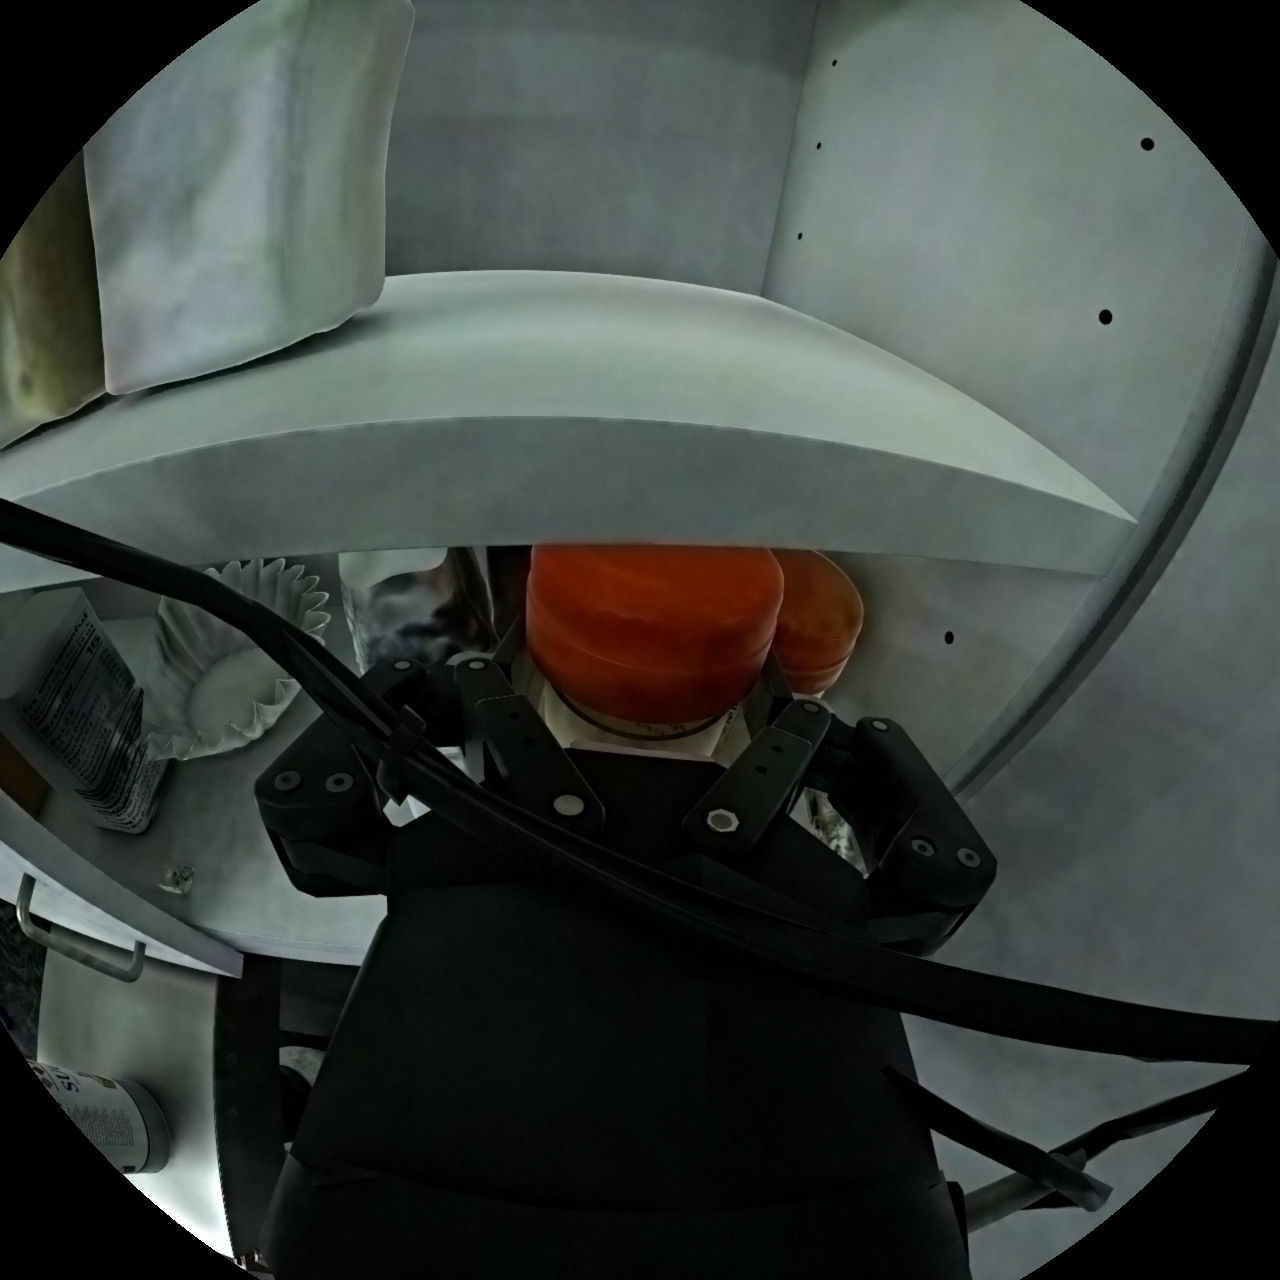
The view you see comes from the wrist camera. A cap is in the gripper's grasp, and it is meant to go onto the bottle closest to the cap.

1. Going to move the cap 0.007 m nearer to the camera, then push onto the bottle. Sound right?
No. That move goes the wrong way. Swing the cap's top 7° nearer to the camera, pivoting on its leading end. Move the cap 0.007 m further from the camera. Then push it straight on.
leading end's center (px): [645, 636]
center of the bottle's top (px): [643, 657]
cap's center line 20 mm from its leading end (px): [655, 582]
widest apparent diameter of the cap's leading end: 237 px
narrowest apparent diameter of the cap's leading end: 145 px
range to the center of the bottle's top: 17.7 cm
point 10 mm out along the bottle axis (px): [647, 636]
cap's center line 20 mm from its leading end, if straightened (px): [654, 586]
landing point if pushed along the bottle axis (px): [638, 671]
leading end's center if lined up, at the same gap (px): [649, 622]
